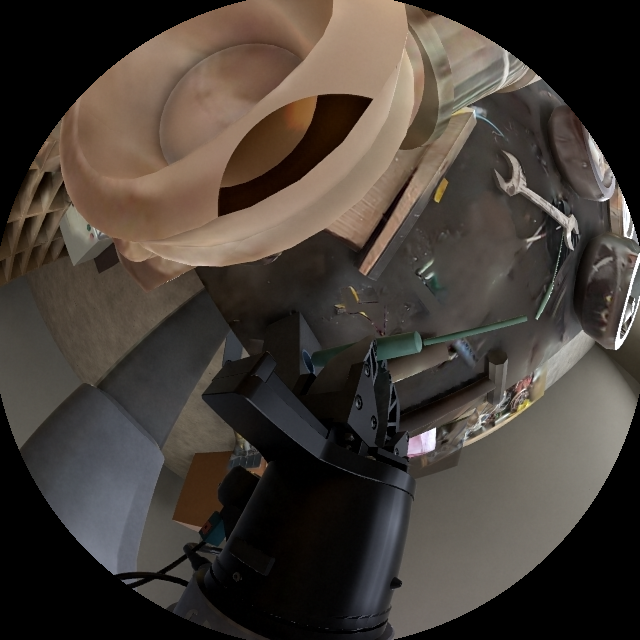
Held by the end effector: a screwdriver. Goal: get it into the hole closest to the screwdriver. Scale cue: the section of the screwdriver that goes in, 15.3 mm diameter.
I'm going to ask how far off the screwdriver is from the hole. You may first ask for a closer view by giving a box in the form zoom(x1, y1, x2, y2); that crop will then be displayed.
zoom(280, 310, 380, 410)
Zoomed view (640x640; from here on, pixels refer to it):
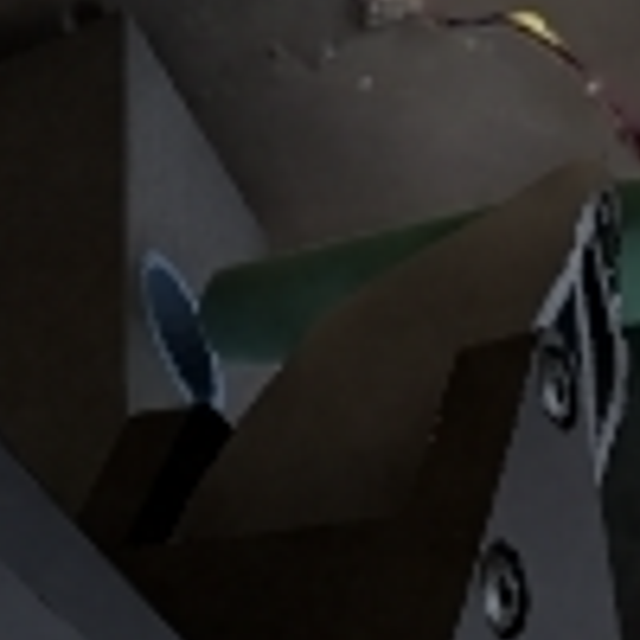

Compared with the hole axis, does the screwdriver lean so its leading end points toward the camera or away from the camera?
away

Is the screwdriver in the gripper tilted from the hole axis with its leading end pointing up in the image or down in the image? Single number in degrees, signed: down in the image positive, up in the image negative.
-10
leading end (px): (217, 318)
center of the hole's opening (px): (182, 334)
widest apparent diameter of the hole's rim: 148 px
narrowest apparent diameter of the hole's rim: 42 px
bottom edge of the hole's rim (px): (210, 402)
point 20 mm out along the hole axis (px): (317, 280)
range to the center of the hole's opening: 19.7 cm
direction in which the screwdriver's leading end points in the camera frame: [-0.75, 0.23, 0.62]
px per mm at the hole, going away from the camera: 2.1
